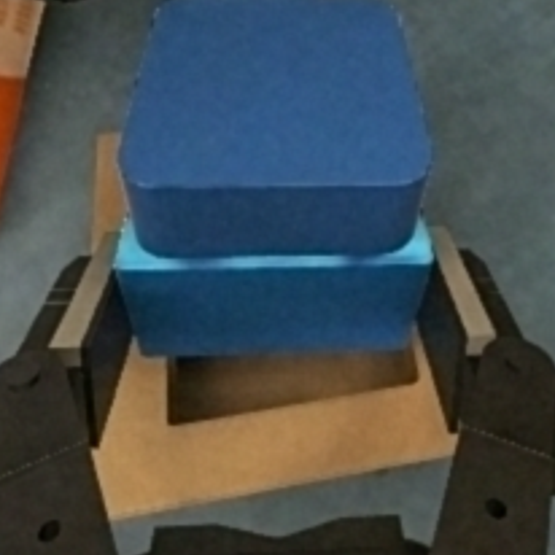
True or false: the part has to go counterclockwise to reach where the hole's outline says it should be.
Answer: True.
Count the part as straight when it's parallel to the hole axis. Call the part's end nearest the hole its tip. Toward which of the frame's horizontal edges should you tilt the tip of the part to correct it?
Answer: Toward the top edge
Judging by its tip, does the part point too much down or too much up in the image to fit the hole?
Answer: down
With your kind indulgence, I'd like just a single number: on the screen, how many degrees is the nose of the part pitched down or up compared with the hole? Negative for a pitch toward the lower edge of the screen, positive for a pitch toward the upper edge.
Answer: -16°
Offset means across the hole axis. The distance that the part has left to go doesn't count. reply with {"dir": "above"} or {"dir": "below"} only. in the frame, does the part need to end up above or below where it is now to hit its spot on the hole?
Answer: {"dir": "below"}
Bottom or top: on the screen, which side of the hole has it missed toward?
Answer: top
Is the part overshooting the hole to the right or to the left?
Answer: left
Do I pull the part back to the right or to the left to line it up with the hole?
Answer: right
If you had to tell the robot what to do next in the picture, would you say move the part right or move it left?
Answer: I'd say move it right.
